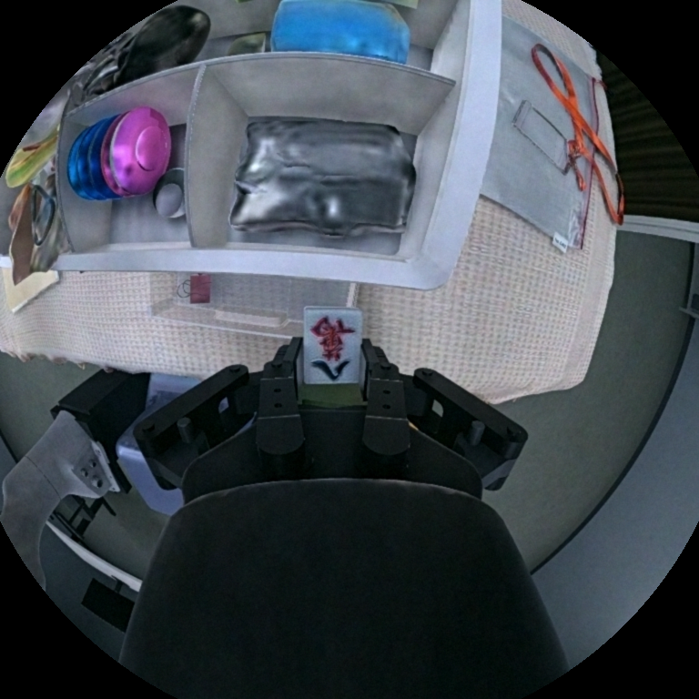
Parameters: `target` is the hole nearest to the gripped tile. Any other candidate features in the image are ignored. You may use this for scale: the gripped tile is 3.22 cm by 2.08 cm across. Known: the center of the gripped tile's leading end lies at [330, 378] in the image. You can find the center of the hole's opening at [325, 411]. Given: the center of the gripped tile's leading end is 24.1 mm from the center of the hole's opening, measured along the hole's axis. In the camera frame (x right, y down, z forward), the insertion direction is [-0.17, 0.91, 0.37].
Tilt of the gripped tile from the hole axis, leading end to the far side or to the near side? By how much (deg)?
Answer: 11 deg to the near side
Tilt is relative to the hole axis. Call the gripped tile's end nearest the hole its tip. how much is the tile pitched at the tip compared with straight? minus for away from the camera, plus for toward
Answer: +11°
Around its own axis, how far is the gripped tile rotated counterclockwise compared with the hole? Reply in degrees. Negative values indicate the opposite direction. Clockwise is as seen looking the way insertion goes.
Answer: +8
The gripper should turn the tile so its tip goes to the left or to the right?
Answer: So the tip goes to the left.
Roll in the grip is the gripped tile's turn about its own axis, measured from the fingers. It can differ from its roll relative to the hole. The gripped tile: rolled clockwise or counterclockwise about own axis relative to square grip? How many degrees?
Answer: 6 deg counterclockwise
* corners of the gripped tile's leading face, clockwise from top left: [303, 374], [353, 373], [360, 383], [304, 384]
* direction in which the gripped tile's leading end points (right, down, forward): [-0.03, 0.98, 0.19]
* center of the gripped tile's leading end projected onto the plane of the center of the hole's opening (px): [325, 411]
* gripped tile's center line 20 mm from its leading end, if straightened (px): [335, 348]
